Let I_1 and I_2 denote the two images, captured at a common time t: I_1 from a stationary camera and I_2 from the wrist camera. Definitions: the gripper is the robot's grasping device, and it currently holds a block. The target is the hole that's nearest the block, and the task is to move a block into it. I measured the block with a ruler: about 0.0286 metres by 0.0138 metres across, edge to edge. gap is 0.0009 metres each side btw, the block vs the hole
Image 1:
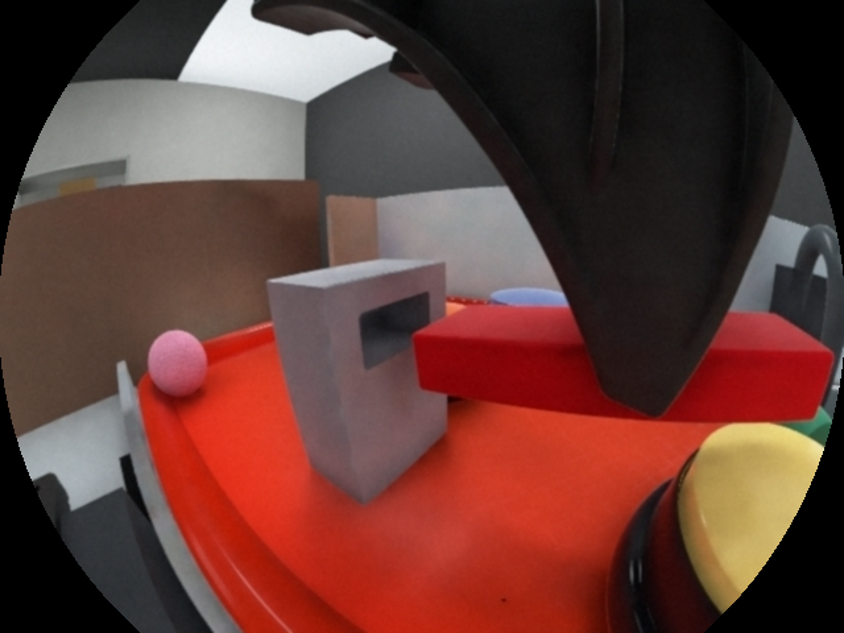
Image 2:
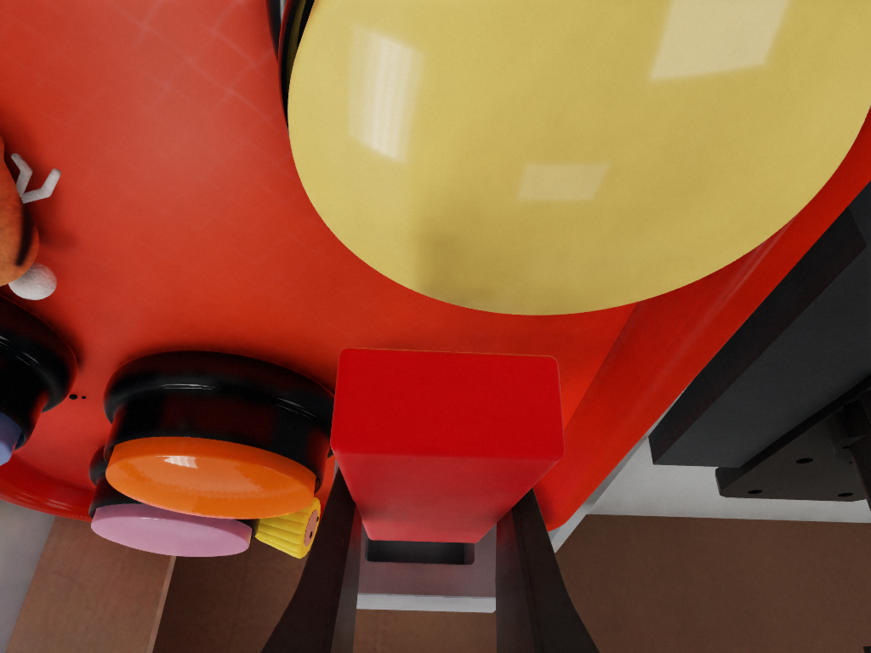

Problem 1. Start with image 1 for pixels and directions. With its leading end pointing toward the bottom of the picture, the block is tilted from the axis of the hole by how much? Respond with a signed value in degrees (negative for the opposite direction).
6
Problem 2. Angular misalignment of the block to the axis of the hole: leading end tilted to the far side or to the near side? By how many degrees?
far side, 1 degree
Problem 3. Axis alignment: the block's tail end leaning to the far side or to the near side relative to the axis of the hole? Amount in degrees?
near side, 1 degree
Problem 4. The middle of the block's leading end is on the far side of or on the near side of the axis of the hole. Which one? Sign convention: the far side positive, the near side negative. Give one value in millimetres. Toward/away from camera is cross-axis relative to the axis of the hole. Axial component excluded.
0.5
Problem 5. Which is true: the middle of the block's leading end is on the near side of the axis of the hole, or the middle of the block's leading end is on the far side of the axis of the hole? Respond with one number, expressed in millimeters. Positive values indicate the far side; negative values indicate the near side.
0.5
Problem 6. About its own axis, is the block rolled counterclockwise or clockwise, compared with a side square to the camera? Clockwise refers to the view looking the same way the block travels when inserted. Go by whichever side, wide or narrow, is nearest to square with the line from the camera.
counterclockwise
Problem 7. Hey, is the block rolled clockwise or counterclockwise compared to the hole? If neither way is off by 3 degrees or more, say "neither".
neither
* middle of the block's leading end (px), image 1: (445, 342)
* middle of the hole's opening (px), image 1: (400, 327)
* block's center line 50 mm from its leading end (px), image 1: (653, 356)
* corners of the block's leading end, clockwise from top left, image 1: (408, 333), (467, 303), (471, 348), (417, 391)
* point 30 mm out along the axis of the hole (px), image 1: (500, 347)
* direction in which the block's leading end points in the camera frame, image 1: [-0.82, -0.03, 0.57]
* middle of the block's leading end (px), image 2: (424, 514)
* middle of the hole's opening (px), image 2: (420, 533)
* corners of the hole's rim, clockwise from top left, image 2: (368, 503), (473, 508), (474, 565), (364, 561)
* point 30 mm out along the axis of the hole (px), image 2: (428, 503)
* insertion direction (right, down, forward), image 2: [-0.08, 0.53, 0.84]
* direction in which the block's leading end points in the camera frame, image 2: [-0.05, 0.44, 0.90]
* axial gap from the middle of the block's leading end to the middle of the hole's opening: 15.1 mm
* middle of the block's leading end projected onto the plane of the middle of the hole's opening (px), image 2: (421, 528)
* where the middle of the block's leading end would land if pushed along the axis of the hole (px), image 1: (400, 332)
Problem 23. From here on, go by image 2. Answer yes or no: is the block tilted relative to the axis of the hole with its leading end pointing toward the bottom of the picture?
no
